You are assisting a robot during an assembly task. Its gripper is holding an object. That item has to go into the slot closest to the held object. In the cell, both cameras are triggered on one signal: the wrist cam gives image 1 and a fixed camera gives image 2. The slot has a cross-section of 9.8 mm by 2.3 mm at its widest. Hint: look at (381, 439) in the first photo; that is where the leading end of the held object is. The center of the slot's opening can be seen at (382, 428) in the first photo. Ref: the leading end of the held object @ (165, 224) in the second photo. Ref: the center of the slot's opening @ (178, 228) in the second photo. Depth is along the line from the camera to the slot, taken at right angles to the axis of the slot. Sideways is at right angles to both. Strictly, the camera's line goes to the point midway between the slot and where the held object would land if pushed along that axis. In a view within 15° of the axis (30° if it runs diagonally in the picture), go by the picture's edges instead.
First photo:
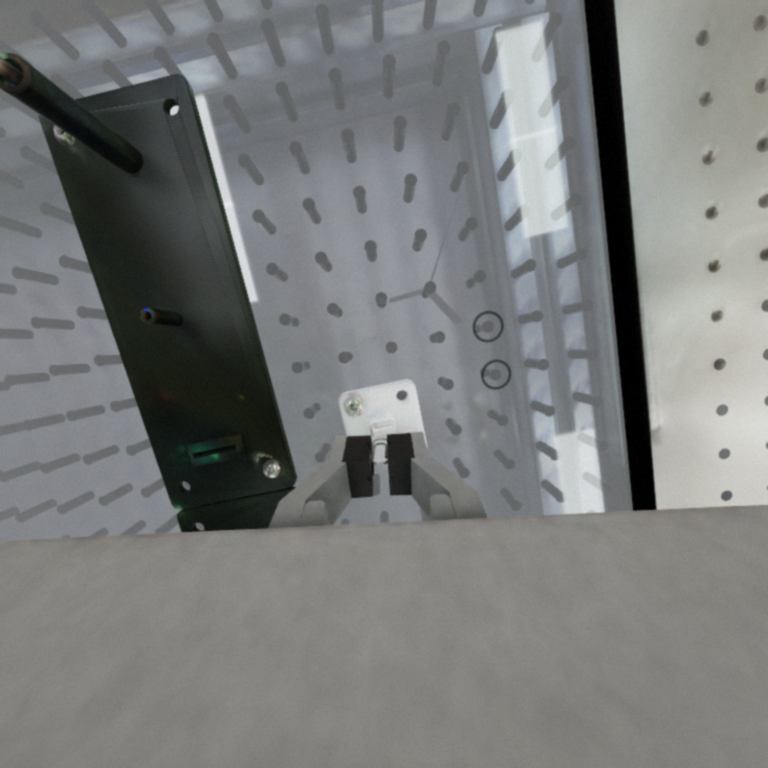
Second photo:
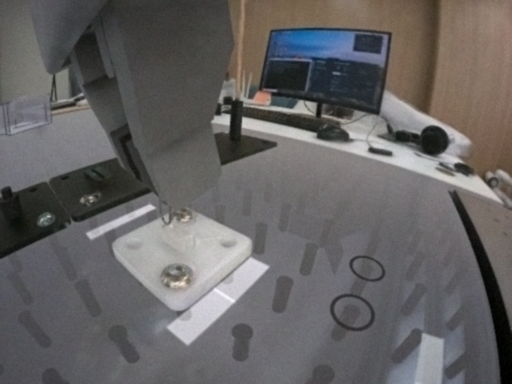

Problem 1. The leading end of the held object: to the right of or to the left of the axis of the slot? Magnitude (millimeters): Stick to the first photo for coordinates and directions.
0.5 mm left
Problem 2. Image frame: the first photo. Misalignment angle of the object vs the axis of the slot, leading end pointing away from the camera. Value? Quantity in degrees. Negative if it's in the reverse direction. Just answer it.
5
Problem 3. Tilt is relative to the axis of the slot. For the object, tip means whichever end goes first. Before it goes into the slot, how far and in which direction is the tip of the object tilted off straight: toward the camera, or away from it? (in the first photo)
5° away from the camera
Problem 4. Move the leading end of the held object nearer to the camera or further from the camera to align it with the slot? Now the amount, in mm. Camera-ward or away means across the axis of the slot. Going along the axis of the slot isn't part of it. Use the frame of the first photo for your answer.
4.4 mm nearer
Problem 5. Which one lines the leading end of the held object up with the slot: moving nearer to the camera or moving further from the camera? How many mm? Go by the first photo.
4.4 mm nearer
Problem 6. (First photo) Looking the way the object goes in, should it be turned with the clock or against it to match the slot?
Against it
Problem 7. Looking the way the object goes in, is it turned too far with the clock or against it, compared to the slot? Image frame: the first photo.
With it
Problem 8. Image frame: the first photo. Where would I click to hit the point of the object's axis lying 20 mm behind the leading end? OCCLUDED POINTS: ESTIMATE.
(379, 451)
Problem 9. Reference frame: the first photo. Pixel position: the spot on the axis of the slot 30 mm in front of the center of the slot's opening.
(381, 451)
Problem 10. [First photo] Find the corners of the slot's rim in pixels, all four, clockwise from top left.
(372, 428), (392, 424), (393, 428), (373, 432)
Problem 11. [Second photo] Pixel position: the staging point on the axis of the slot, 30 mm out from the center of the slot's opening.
(173, 144)
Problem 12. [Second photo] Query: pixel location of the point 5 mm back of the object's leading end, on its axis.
(165, 211)
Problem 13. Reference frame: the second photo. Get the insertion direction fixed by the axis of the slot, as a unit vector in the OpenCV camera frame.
[-0.09, 0.90, 0.42]
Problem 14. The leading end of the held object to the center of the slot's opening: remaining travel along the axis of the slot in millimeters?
3.1 mm
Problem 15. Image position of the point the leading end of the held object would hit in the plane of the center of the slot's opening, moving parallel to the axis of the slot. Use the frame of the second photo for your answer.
(166, 231)
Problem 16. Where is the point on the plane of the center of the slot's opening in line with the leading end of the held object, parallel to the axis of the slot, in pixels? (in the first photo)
(381, 436)
